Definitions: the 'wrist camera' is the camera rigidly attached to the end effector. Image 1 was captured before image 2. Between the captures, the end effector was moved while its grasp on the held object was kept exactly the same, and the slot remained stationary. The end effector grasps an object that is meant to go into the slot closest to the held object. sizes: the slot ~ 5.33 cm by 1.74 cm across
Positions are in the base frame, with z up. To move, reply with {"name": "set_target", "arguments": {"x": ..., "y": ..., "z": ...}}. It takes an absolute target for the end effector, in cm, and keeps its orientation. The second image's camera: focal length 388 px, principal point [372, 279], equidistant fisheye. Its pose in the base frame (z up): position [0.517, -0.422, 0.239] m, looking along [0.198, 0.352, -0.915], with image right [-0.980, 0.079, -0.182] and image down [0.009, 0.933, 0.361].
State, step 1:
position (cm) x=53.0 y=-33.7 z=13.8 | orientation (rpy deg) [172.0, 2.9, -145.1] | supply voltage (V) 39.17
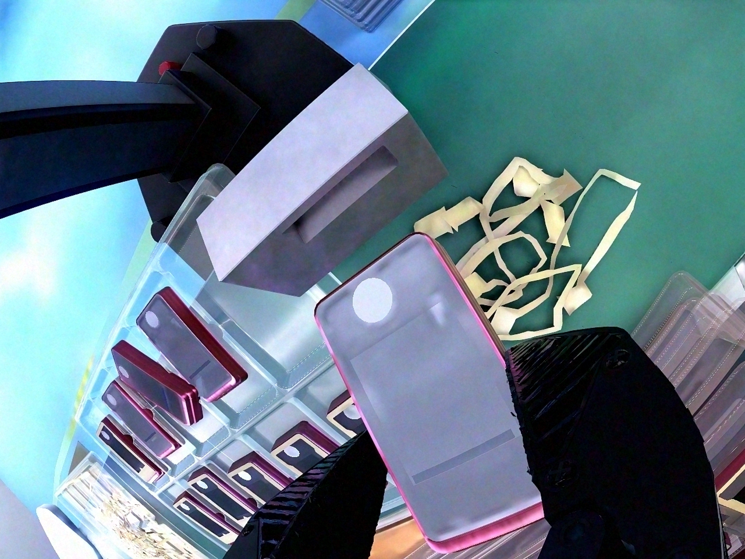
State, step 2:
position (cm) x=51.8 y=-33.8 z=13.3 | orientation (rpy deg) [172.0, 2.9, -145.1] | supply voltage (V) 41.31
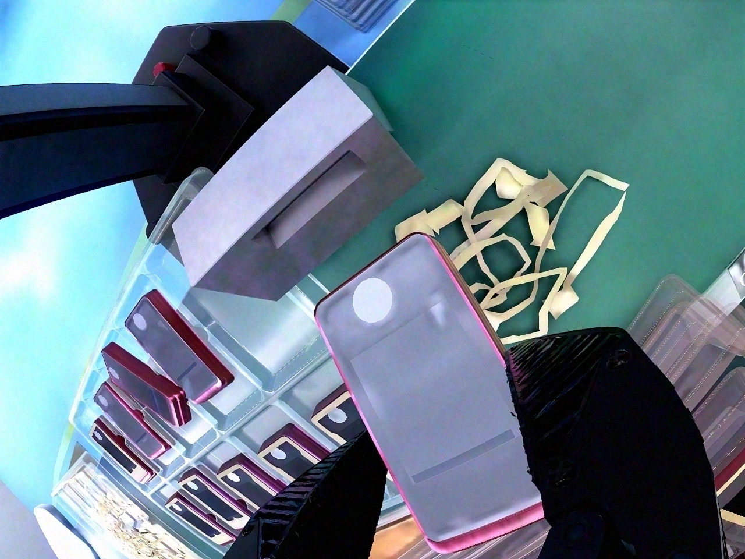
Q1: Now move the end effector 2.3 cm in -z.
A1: {"name": "set_target", "arguments": {"x": 51.8, "y": -33.8, "z": 11.0}}
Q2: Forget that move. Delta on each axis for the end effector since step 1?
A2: x=-1.2 y=-0.1 z=-0.5
